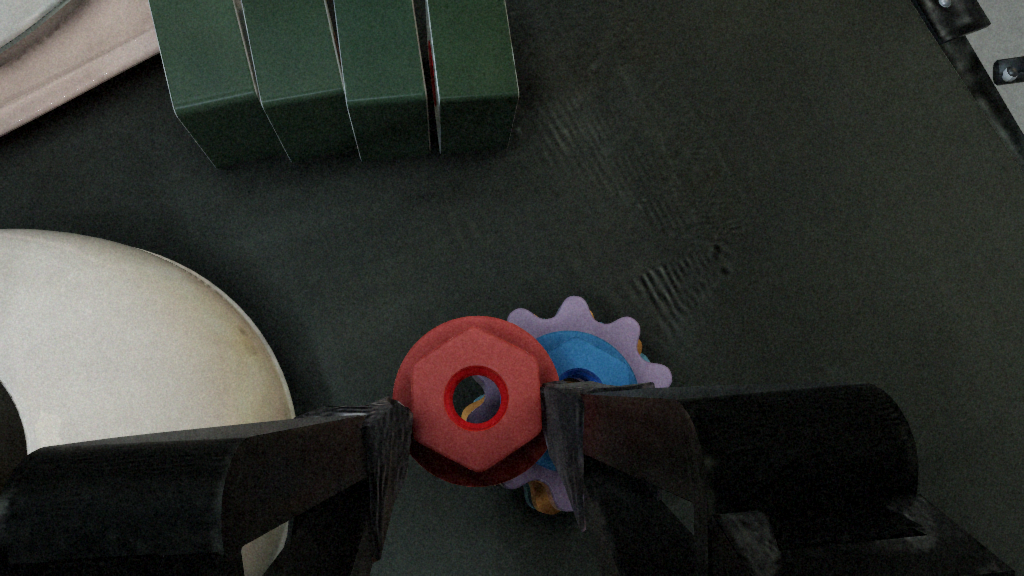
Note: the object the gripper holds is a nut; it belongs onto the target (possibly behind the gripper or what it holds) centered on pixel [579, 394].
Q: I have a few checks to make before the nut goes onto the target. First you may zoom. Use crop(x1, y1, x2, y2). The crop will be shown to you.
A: crop(190, 116, 650, 576)
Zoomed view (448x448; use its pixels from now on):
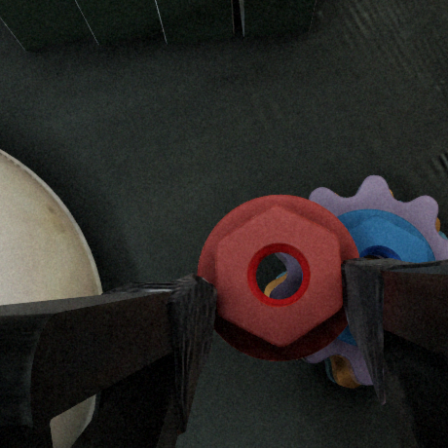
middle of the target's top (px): (379, 271)
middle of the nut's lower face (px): (279, 276)
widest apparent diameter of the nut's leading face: 166 px
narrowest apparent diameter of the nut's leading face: 162 px
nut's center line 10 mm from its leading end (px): (279, 275)
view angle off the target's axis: 12°
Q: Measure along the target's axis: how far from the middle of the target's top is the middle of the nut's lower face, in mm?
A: Can't tell exactly when looking along the axis: probably 2 to 21 mm. A side view would help.
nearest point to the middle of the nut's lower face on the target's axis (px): (390, 265)
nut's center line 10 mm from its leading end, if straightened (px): (282, 271)
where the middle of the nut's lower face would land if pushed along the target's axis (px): (277, 282)
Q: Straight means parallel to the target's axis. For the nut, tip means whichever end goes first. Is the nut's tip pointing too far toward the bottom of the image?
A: No
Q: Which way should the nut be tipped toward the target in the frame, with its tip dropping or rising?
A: dropping
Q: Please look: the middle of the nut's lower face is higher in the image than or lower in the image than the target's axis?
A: lower
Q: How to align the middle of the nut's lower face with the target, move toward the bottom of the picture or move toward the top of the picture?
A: up
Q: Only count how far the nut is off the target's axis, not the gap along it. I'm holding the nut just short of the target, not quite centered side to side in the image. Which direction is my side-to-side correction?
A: Rightward.
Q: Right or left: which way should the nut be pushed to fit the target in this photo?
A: It should be pushed to the right.
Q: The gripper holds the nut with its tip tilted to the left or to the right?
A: The tip is tilted to the right.
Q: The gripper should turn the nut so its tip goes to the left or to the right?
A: So the tip goes to the left.
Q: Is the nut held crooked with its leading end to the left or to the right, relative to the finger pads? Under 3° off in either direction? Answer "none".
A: none
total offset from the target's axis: 24.0 mm
